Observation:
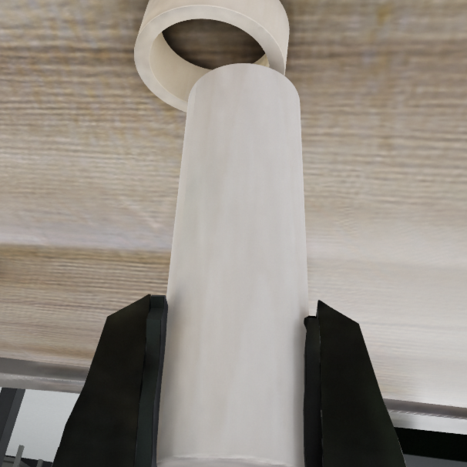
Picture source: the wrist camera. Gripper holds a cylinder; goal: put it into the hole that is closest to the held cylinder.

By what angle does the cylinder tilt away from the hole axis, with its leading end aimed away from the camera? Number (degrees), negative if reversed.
2

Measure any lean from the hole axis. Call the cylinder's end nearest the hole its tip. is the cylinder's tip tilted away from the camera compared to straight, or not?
yes

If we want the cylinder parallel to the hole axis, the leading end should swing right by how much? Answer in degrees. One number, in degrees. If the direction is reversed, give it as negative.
5

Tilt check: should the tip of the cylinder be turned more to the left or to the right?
right

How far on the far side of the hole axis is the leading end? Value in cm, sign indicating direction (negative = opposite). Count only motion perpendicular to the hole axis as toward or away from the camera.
0.37

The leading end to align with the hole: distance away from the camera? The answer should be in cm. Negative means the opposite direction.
-0.37

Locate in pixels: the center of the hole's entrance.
[208, 67]

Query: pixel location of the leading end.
[243, 104]

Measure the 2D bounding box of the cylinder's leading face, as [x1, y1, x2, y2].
[188, 62, 299, 140]

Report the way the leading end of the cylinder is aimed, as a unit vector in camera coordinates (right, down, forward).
[0.08, -0.78, 0.62]

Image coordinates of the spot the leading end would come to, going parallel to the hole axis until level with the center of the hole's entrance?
[246, 84]
